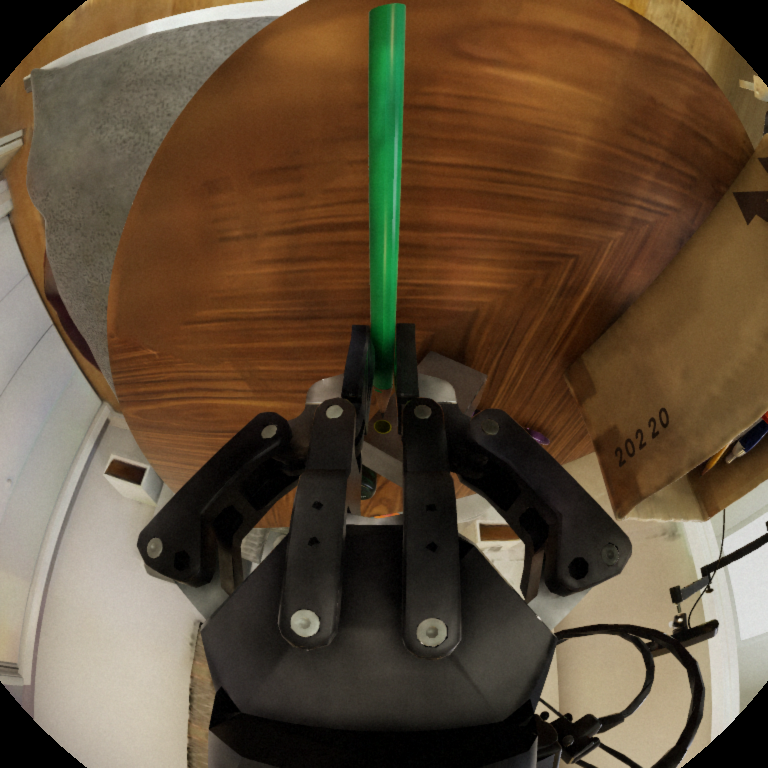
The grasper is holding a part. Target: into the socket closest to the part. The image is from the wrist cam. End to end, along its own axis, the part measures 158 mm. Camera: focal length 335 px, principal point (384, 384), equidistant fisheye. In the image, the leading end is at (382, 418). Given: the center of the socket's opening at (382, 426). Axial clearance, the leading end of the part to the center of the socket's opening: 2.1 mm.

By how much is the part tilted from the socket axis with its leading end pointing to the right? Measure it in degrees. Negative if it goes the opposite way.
-0.5
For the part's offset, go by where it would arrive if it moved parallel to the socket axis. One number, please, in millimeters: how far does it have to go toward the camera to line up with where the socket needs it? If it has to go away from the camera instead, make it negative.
+3.6 mm
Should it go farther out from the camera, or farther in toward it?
Farther in toward the camera, 3.6 mm.
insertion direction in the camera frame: [0.00, 0.69, 0.73]
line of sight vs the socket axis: 36.0°
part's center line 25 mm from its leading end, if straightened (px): (382, 381)
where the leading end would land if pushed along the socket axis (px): (382, 420)
